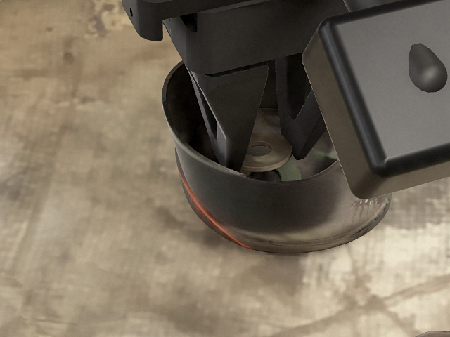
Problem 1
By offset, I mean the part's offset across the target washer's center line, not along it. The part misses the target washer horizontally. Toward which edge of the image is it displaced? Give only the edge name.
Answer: left
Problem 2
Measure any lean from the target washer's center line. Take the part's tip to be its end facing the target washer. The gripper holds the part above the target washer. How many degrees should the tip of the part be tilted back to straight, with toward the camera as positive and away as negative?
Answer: -10.5°
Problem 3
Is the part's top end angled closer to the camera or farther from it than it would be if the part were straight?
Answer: It's angled farther from the camera.
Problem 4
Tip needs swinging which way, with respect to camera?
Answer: Away from the camera.
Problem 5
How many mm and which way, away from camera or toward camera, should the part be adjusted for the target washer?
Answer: 3.4 mm away from the camera.
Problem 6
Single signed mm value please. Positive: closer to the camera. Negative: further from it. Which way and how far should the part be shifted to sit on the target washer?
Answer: -3.4
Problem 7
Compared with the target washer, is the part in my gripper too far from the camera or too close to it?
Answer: It's too close to the camera.
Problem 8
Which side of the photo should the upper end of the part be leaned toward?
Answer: The right.
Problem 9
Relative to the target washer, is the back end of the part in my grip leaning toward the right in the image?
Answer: No
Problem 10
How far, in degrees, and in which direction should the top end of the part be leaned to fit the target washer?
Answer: 4.1° to the right
